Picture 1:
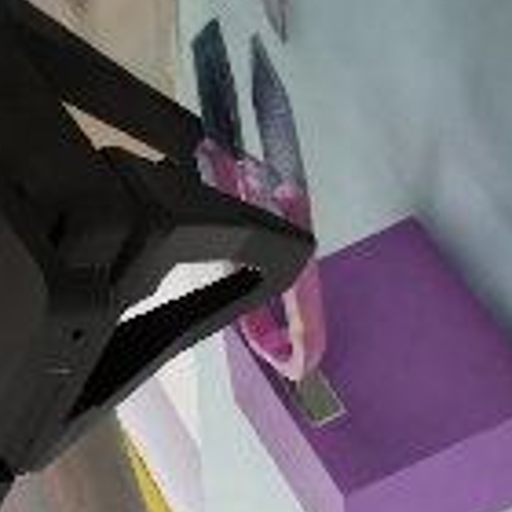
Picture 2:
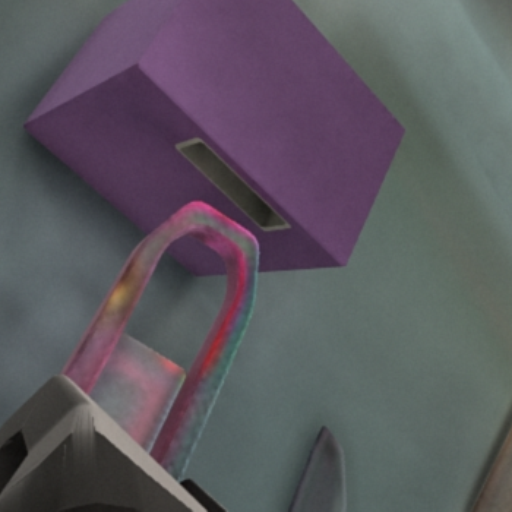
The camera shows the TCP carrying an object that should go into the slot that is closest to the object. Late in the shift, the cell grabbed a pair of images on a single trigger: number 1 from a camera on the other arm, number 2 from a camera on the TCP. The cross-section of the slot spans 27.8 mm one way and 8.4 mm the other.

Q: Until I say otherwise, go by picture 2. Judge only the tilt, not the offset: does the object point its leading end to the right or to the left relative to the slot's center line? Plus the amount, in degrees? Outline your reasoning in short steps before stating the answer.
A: Leading end at x=222, y=222
30 mm back along its center line: x=158, y=349
If it were straight, that would be at x=153, y=347
The difference has a component of 4.5 px to the right
At about 5.35 px/mm, that's 4.5 / 5.35 = 0.8 mm
Its back end leans asin(0.8 / 30) = 2° that way, so its leading end points to the left
=> 2 degrees left
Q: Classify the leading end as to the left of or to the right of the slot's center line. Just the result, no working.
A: Right
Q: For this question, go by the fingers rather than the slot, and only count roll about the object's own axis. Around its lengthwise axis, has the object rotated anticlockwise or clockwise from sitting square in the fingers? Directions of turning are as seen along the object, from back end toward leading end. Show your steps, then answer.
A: Across its leading end, its midline runs from x=189, y=200 to x=255, y=243
Square in the fingers, that would run from x=193, y=198 to x=250, y=245
So it's rolled about 12° anticlockwise
=> Anticlockwise
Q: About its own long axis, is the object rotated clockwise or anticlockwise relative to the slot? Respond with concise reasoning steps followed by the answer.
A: Across its leading end, its midline runs from x=189, y=200 to x=255, y=243
Matched to the slot, that would run from x=195, y=197 to x=248, y=245
So it's rolled about 16° anticlockwise
=> Anticlockwise
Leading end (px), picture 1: x=284, y=358
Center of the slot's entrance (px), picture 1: x=300, y=375
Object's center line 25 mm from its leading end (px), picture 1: x=272, y=293
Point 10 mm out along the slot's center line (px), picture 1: x=297, y=351
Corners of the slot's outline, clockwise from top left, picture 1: x=258, y=343, x=288, y=329, x=343, y=409, x=311, y=423
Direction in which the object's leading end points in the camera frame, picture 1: [0.23, 0.56, 0.80]
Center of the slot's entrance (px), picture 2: x=233, y=186
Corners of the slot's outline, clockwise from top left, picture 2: x=178, y=148, x=201, y=141, x=287, y=224, x=261, y=227
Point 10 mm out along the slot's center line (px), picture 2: x=213, y=223
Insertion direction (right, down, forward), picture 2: [0.47, -0.77, 0.43]
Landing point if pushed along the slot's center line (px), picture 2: x=243, y=183
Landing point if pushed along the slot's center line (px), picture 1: x=287, y=383
